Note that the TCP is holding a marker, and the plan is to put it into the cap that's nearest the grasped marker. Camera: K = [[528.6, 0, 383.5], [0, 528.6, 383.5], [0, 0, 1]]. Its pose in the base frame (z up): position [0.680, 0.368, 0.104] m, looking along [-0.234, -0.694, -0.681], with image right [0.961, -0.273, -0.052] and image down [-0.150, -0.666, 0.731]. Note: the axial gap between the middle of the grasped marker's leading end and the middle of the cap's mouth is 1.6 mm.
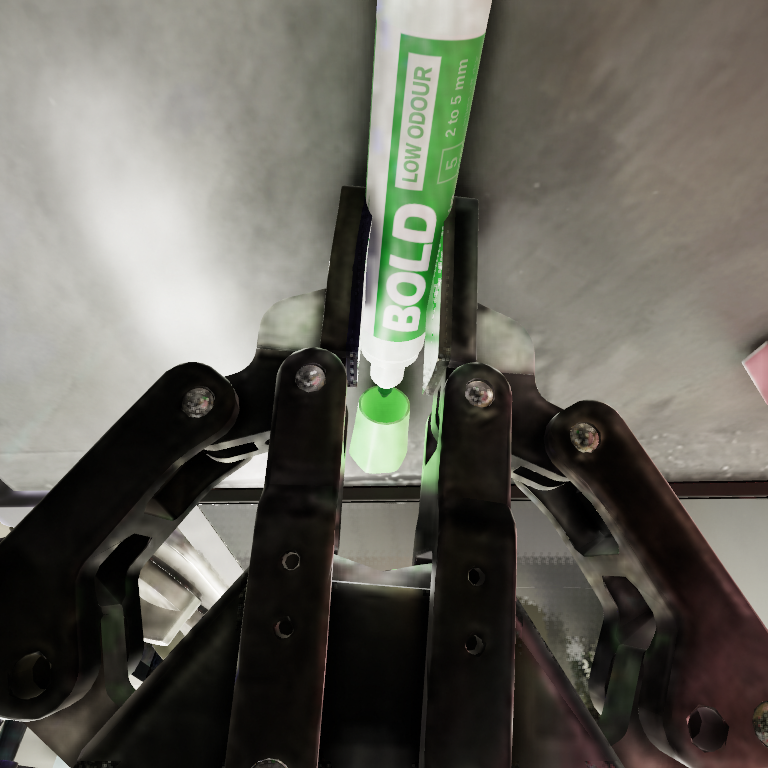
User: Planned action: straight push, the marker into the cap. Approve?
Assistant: Yes. It's lined up and straight, so guide it straight in.
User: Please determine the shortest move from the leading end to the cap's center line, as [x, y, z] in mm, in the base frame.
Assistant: [0.3, -0.1, 1.9]
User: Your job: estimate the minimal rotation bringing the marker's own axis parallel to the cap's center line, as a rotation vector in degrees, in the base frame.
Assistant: [0, 0, 0]
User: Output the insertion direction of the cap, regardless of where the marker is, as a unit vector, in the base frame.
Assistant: [-0.35, -0.94, 0.00]
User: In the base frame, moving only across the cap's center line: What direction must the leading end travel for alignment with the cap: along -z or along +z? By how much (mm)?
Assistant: +z, 1.9 mm
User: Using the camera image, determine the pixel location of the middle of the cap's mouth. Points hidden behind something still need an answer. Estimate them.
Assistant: (384, 404)
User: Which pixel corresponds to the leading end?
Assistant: (384, 395)
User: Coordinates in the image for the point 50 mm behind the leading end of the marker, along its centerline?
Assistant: (402, 249)
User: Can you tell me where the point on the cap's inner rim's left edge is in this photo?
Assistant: (360, 401)
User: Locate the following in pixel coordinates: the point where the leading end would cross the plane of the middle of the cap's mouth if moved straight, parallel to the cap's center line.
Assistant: (383, 399)
